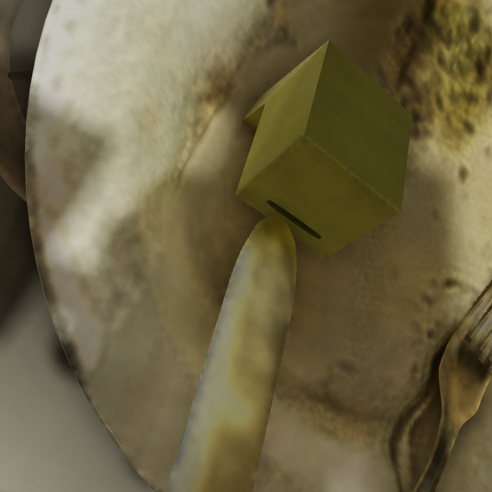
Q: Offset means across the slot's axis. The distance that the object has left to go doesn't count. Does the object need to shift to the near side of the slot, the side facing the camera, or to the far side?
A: far

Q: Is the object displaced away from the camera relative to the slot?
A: No

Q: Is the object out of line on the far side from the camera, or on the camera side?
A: On the camera side, 6.1 mm.

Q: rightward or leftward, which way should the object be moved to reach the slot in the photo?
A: rightward

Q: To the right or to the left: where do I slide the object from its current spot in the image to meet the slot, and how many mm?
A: To the right, 3.3 mm
